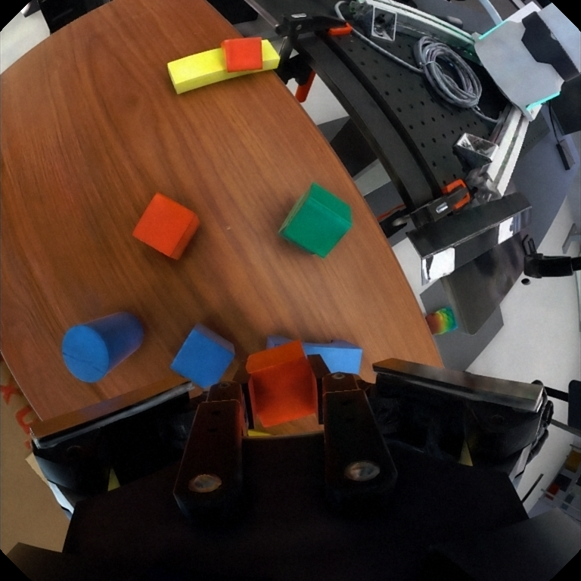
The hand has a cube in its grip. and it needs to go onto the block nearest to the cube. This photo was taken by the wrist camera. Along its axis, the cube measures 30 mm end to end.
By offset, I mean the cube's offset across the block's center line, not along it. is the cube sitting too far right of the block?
no
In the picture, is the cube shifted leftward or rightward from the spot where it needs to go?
It's shifted leftward.
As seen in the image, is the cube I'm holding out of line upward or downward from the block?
upward
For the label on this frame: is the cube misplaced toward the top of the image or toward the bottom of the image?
Top
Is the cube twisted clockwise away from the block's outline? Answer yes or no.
No
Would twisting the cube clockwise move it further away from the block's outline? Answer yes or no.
No
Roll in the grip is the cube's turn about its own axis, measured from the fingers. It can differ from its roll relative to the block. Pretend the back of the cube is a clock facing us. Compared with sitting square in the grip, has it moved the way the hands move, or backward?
It has moved backward, 13°.
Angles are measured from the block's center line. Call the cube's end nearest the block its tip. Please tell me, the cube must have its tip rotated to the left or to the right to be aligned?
To the left.
